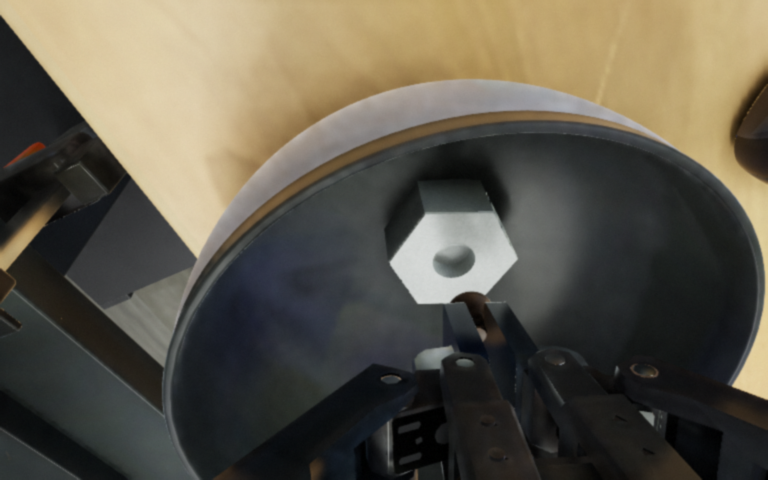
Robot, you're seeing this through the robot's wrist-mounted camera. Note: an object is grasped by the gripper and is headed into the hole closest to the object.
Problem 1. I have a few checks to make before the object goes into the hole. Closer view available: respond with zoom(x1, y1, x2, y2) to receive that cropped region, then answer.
zoom(380, 230, 530, 380)
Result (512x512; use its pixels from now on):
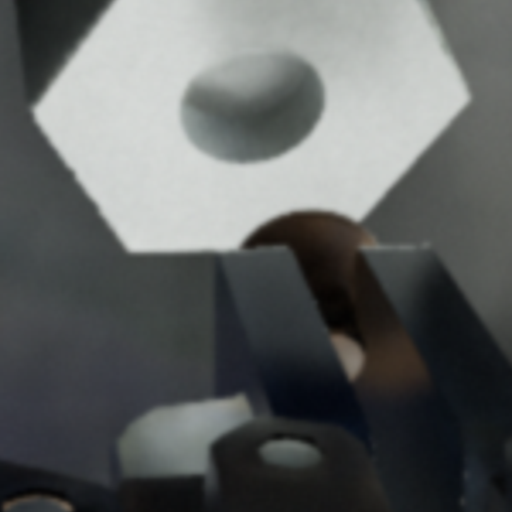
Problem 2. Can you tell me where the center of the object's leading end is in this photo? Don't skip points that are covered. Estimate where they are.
(304, 269)
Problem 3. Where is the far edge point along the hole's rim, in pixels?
(267, 160)
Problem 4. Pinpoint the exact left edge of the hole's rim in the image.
(181, 126)
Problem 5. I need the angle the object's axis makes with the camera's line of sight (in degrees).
39
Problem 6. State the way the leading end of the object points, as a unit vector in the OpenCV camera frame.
[-0.02, -0.50, 0.87]
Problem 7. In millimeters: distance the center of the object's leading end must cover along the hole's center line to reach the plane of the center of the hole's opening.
22.5 mm
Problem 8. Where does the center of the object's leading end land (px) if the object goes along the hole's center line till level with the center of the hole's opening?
(263, 129)
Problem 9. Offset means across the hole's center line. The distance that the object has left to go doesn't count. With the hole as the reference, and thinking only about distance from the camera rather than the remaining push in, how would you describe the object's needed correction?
Closer to the camera
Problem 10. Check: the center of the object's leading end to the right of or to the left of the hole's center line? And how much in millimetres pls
0.5 mm right
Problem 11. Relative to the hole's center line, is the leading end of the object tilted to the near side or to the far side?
far side
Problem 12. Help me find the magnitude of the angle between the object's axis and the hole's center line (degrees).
6
